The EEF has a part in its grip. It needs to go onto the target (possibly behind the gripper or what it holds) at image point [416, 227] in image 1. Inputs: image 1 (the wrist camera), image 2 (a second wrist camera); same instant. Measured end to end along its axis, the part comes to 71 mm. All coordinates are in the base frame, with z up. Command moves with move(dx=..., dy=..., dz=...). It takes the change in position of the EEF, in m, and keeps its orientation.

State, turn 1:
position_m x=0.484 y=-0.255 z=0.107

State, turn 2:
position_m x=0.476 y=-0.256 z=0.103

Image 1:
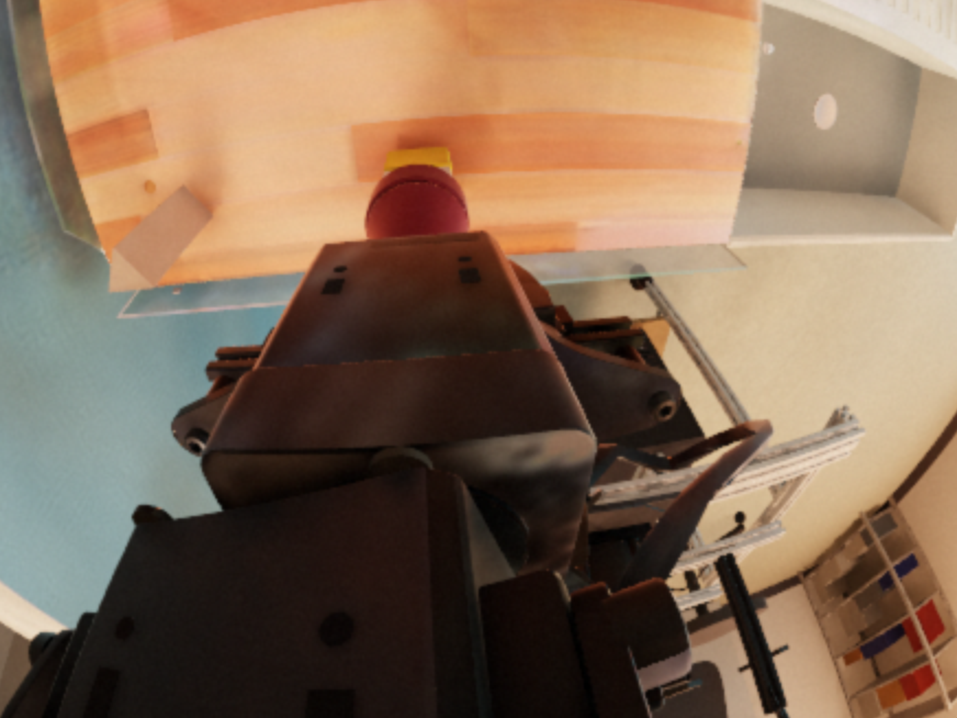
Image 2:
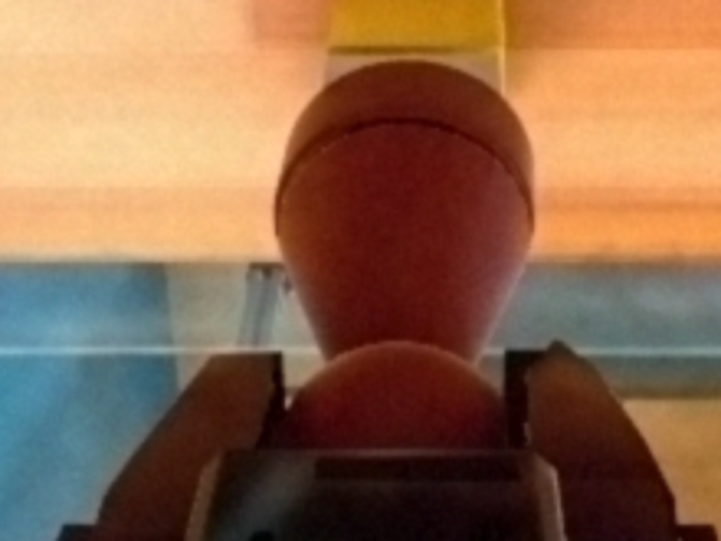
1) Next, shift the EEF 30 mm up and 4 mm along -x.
move(dx=-0.004, dy=0.000, dz=0.030)
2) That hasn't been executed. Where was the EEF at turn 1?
x=0.484 y=-0.255 z=0.107
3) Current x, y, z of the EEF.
x=0.476 y=-0.256 z=0.103
